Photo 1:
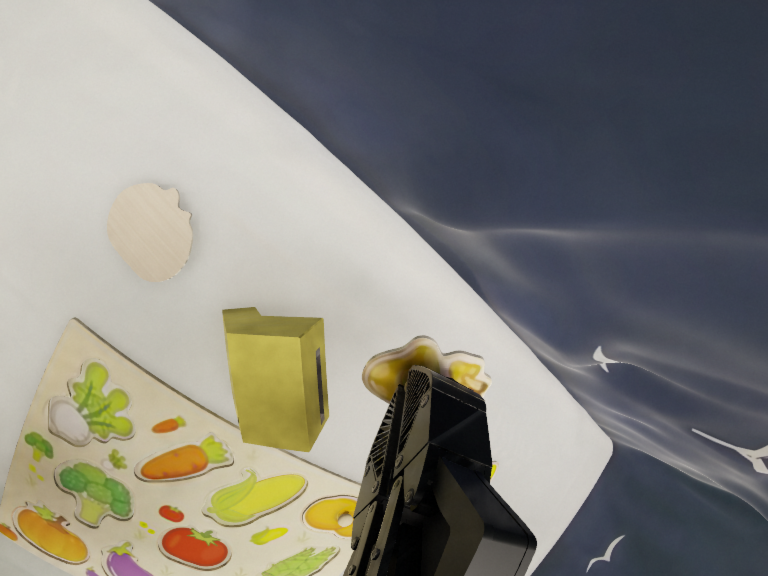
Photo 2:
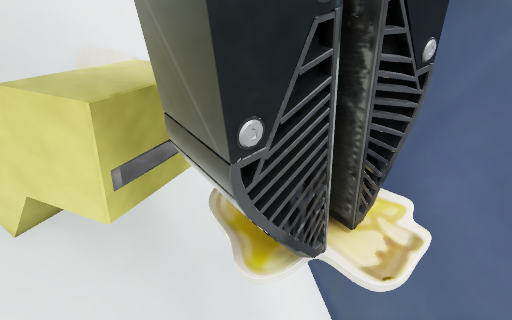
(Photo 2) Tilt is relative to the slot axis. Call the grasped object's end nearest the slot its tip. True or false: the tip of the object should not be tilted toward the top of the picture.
False

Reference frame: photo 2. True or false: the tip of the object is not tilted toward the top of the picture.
True

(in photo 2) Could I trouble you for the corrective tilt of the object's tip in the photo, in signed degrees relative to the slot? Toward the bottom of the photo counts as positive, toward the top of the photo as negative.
-2°

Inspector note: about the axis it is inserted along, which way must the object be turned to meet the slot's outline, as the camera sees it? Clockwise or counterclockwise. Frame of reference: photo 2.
clockwise

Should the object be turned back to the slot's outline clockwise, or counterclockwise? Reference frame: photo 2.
clockwise

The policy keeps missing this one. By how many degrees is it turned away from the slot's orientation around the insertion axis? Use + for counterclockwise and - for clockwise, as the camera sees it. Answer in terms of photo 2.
12°

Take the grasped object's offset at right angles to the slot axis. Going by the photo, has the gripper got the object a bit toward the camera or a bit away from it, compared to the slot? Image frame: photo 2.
A bit away from the camera, 8.1 mm.

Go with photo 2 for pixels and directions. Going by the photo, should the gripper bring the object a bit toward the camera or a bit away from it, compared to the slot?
A bit toward the camera, 8.1 mm.

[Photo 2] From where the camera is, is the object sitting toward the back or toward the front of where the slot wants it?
back

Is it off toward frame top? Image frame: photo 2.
No
